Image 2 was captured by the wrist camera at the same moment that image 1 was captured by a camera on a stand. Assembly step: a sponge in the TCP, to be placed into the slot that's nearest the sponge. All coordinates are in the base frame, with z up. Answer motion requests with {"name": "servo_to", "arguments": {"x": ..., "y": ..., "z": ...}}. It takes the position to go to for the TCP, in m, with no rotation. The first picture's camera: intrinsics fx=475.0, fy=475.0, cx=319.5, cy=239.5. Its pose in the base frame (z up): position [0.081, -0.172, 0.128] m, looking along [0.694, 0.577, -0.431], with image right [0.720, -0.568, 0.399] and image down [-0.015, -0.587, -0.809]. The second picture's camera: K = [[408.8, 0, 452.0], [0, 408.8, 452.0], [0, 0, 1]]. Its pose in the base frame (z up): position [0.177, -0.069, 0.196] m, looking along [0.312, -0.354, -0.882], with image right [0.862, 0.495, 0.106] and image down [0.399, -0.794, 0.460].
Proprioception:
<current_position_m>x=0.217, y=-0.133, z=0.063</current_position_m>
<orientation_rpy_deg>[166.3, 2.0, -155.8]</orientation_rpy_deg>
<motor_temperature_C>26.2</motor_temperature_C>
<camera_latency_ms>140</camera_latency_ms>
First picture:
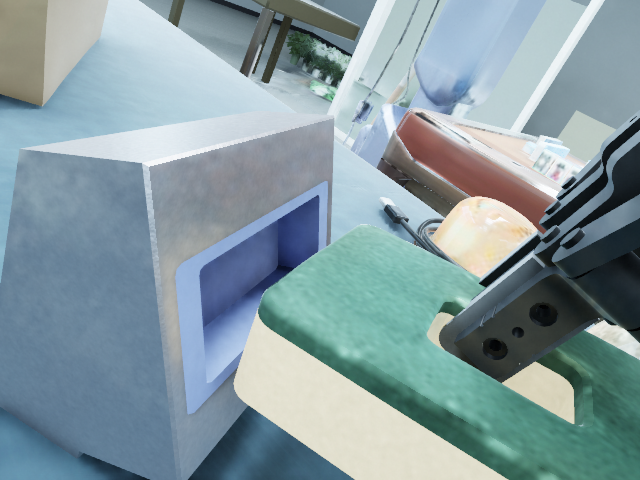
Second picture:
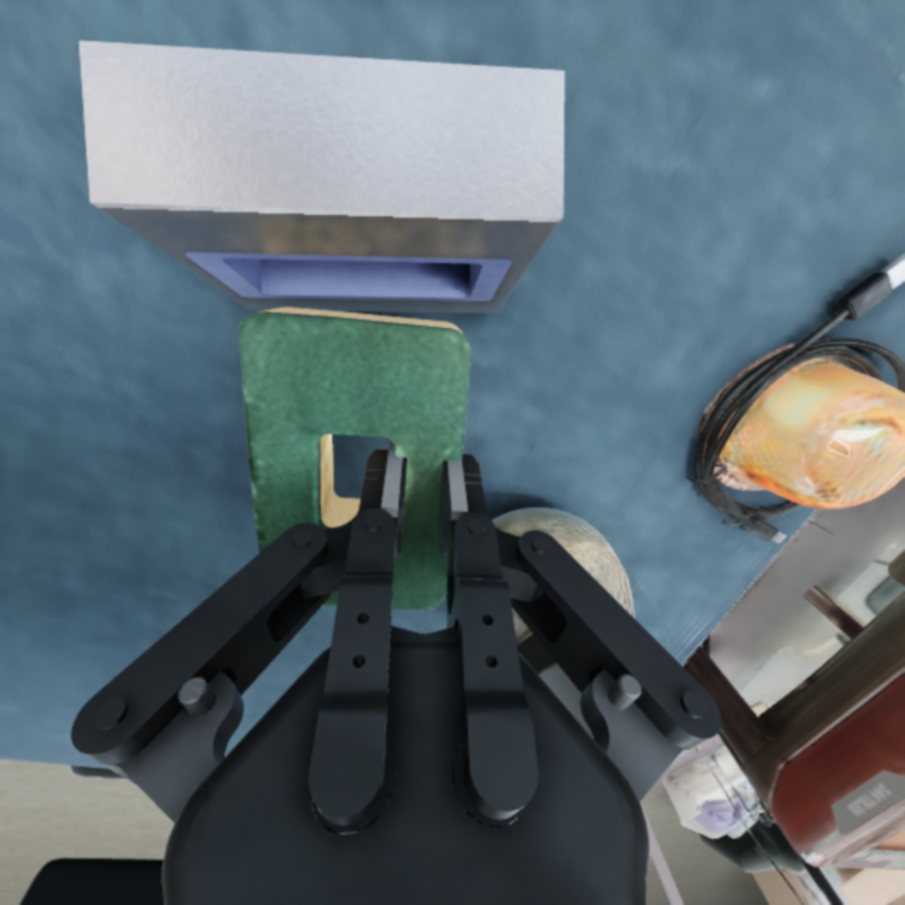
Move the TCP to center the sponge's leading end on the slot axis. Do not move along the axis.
{"name": "servo_to", "arguments": {"x": 0.216, "y": -0.132, "z": 0.066}}
